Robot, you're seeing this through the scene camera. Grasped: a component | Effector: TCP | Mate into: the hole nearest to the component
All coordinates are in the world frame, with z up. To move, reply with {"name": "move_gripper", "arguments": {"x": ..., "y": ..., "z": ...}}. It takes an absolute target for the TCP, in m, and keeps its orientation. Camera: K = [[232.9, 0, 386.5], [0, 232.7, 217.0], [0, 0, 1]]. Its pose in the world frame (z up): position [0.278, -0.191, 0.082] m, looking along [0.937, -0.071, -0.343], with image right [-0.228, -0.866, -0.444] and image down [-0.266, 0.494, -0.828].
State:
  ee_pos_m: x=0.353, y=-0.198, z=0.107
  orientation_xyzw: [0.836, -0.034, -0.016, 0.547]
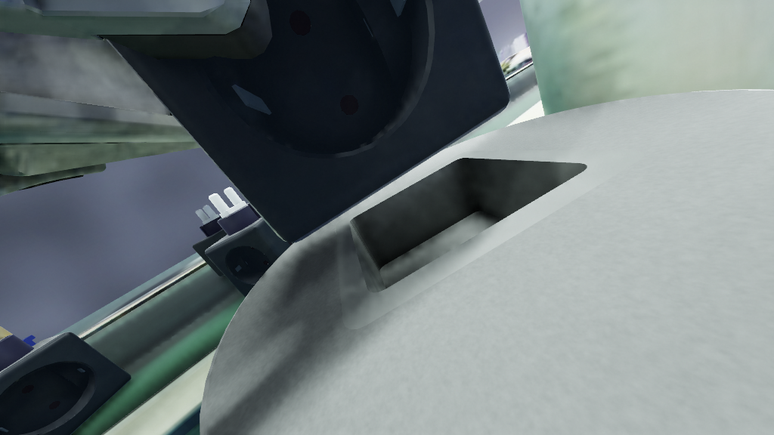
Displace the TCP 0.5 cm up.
{"name": "move_gripper", "arguments": {"x": 0.353, "y": -0.198, "z": 0.112}}
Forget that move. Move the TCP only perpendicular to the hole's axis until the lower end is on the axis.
{"name": "move_gripper", "arguments": {"x": 0.352, "y": -0.208, "z": 0.107}}
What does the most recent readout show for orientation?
[0.836, -0.034, -0.016, 0.547]
